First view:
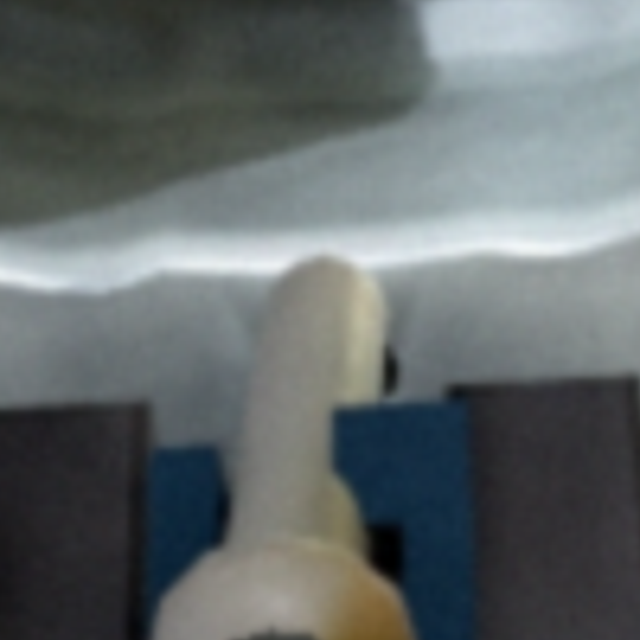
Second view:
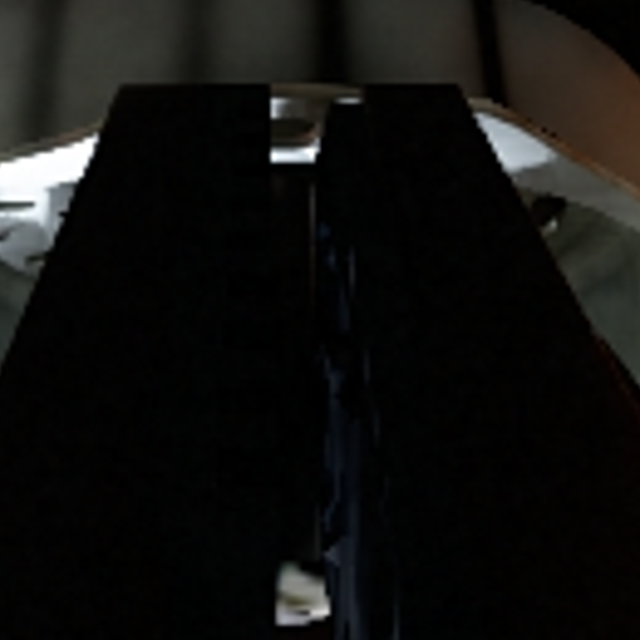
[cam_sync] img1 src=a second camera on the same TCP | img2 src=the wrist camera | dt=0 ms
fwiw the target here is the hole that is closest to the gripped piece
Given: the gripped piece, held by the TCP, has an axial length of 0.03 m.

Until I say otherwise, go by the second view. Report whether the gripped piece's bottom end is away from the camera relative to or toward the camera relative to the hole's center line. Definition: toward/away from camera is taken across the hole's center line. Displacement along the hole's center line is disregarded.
Away

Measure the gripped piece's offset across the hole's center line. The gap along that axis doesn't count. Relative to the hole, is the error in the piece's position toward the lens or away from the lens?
Away from the lens

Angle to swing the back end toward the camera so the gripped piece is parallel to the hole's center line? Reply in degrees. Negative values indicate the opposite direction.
-1
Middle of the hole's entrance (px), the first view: (330,375)
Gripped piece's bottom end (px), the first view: (325,307)
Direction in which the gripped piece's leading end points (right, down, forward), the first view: [-0.01, -0.23, 0.97]
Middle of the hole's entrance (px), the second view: (286,134)
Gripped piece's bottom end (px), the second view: (283,181)
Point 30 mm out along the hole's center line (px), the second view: (294,571)
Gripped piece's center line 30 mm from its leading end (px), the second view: (288,613)
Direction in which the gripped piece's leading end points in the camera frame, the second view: [0.02, -0.89, 0.45]
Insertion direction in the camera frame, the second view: [0.01, -0.90, 0.44]
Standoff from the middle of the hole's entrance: 2.0 mm
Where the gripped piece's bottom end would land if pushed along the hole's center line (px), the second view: (283,156)
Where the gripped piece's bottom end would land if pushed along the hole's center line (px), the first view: (328,288)
